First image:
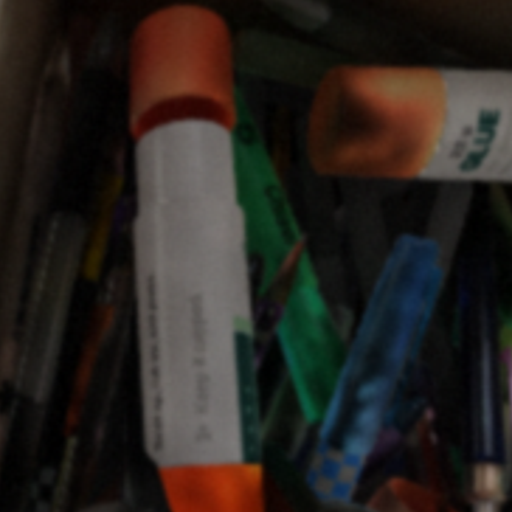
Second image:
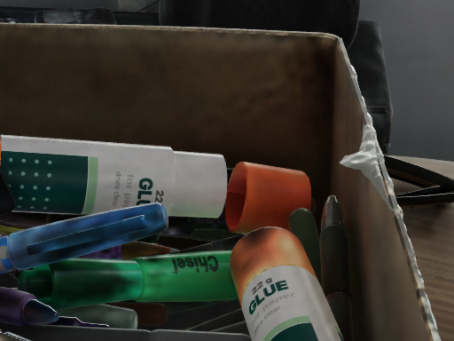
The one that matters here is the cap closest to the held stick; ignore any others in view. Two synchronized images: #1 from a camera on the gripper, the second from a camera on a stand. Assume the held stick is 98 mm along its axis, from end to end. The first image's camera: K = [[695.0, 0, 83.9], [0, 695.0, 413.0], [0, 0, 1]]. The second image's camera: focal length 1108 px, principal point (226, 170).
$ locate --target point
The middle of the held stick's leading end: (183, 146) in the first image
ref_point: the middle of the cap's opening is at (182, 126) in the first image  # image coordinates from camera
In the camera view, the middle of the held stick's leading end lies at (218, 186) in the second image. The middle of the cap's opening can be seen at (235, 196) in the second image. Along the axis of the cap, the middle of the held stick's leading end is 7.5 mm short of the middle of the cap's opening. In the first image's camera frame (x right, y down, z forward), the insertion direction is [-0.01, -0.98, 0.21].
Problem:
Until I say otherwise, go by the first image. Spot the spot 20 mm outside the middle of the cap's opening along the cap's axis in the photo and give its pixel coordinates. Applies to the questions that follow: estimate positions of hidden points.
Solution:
(185, 198)
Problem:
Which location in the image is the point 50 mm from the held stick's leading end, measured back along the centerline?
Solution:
(195, 343)
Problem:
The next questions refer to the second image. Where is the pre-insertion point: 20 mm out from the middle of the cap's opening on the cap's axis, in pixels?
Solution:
(183, 189)
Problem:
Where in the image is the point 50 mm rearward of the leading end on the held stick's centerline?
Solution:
(82, 177)
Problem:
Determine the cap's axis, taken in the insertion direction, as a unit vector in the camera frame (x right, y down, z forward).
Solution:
[0.95, 0.14, 0.28]
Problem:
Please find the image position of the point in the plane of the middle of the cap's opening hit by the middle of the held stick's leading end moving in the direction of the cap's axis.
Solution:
(237, 188)
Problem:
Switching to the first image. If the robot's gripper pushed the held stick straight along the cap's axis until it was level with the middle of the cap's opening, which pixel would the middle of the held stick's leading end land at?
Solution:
(181, 119)
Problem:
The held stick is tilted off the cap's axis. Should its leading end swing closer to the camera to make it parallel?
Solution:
No
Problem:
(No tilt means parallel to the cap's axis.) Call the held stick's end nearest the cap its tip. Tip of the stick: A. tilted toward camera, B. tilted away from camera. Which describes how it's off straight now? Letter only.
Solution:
A
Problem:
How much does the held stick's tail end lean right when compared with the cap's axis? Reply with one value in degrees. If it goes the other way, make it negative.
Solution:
1
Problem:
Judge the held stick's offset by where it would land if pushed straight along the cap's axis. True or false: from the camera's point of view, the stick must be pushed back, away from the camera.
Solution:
True
